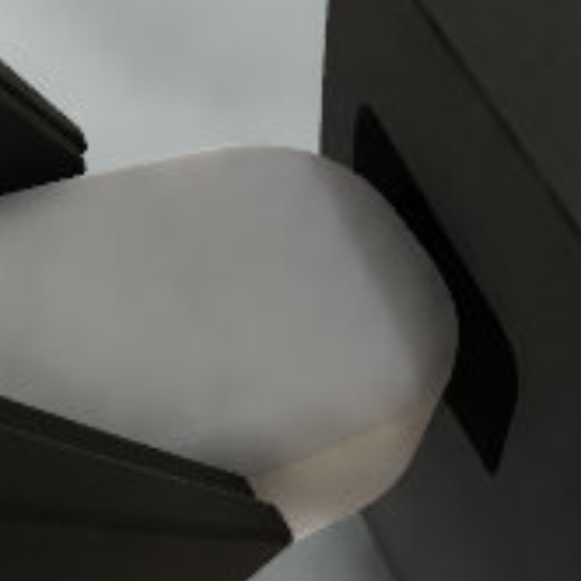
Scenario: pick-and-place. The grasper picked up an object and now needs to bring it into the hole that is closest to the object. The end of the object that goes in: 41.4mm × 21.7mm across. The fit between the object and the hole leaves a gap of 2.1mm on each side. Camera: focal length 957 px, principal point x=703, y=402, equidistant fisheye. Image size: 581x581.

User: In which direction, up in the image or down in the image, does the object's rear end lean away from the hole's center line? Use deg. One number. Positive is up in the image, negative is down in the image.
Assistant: 1
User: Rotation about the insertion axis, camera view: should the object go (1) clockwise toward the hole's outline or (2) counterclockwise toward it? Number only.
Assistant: 2
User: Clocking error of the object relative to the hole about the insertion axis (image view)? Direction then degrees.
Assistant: CW 2 deg
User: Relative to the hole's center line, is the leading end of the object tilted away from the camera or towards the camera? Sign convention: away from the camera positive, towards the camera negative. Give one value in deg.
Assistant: 15
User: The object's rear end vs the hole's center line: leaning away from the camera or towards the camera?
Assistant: towards
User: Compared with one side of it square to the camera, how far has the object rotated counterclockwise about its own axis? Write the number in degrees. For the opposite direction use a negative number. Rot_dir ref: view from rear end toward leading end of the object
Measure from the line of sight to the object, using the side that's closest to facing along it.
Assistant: 35
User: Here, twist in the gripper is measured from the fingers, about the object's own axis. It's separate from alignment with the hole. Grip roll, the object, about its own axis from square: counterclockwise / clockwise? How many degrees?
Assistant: counterclockwise, 1°
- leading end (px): x=398, y=285
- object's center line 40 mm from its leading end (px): x=82, y=389
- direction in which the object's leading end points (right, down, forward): [0.61, -0.31, 0.73]
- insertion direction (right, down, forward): [0.78, -0.33, 0.53]
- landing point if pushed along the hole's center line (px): x=419, y=279
